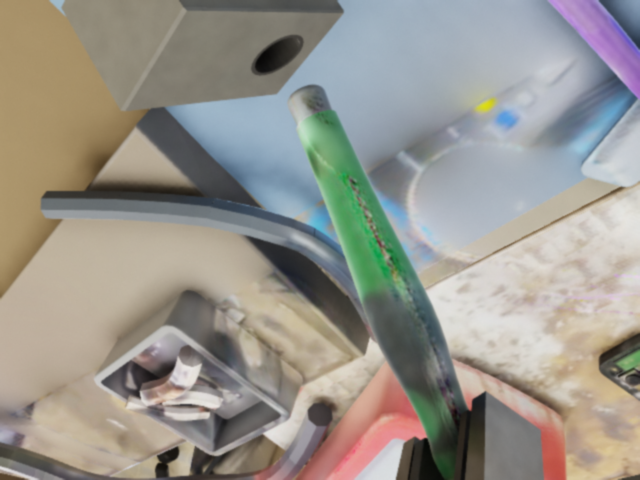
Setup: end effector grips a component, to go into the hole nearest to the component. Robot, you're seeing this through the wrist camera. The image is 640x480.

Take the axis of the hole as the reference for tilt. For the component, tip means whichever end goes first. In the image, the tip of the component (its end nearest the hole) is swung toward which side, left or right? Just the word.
right
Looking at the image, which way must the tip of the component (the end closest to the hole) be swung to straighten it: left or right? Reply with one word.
left
